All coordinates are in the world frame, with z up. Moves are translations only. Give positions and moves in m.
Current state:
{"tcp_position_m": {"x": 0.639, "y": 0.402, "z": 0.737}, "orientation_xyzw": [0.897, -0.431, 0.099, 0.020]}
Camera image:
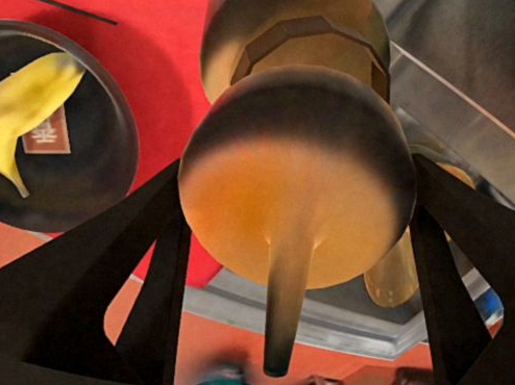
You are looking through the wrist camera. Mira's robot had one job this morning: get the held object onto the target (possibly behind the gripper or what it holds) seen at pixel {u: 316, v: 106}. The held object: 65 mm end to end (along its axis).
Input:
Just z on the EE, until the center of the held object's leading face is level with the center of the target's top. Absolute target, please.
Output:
{"x": 0.639, "y": 0.402, "z": 0.709}
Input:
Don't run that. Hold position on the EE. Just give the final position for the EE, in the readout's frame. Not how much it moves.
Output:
{"x": 0.639, "y": 0.402, "z": 0.737}
